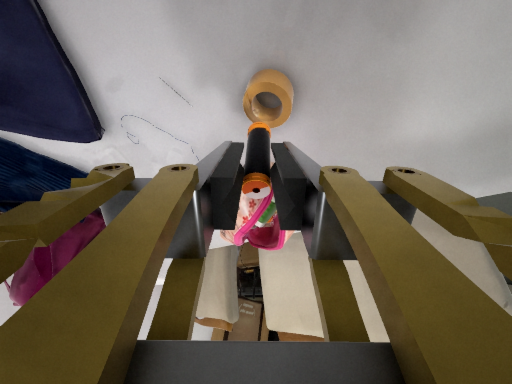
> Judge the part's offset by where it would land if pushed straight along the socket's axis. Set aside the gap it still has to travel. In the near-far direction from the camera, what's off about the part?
It's too near the camera.

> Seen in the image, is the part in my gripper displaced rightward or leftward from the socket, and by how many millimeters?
Leftward, 1.4 mm

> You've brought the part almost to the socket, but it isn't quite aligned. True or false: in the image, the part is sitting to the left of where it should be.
True

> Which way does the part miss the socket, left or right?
left

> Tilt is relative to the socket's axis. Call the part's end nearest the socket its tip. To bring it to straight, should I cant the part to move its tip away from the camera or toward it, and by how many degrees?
Tip toward the camera, 6°

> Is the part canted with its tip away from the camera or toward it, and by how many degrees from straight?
Tip away from the camera, 6°

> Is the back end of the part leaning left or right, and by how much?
Right, 6°

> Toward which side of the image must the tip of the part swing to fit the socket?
Right
